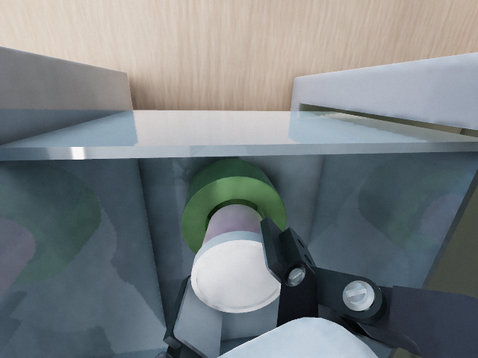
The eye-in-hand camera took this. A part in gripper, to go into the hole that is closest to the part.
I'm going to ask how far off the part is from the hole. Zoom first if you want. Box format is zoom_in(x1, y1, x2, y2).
zoom_in(150, 170, 280, 300)
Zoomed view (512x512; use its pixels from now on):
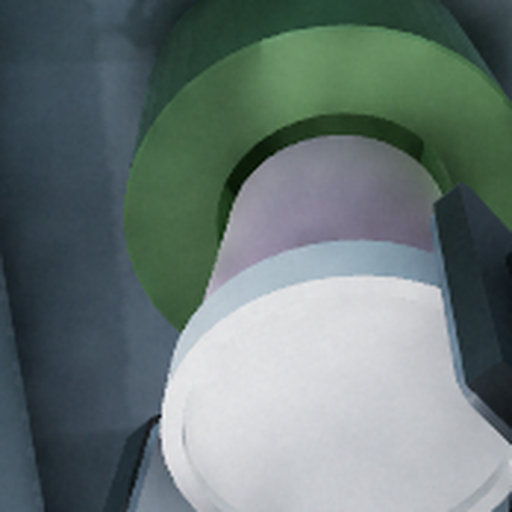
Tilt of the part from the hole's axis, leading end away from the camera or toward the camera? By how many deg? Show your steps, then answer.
Leading end at [339, 231]
50 mm back along its center line: [353, 431]
If it were straight, that would be at [379, 432]
The difference has a component of 6.0 px toward the camera
At about 4.94 px/mm, that's 6.0 / 4.94 = 1.2 mm
Its tail end leans asin(1.2 / 50) = 1° that way, so its leading end points away from the camera
Answer: away, 1 degree
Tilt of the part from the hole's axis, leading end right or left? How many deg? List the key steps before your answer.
Leading end at [339, 231]
50 mm back along its center line: [353, 431]
If it were straight, that would be at [379, 432]
The difference has a component of 25.4 px left
At about 6.8 px/mm, that's 25.4 / 6.8 = 3.7 mm
Its tail end leans asin(3.7 / 50) = 4° that way, so its leading end points right
Answer: right, 4 degrees
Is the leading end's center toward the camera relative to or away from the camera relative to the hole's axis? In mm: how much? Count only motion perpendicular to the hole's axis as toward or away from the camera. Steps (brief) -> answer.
Leading end at [339, 231], hole at [337, 219]
Gap along the axis ≈ 7.1 mm
Pushed straight in, it lands at [335, 211]
Its miss has a component of 8.5 px toward the camera
Scale that way ≈ 3.97 px/mm
Offset = 8.5 / 3.97 = 2.1 mm
Answer: toward, 2.1 mm
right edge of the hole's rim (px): [453, 194]
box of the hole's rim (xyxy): [215, 112, 453, 314]
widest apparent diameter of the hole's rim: 240 px
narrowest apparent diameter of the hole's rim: 199 px
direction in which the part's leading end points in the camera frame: [-0.05, -0.38, 0.93]
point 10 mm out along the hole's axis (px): [342, 248]
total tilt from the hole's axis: 5 degrees
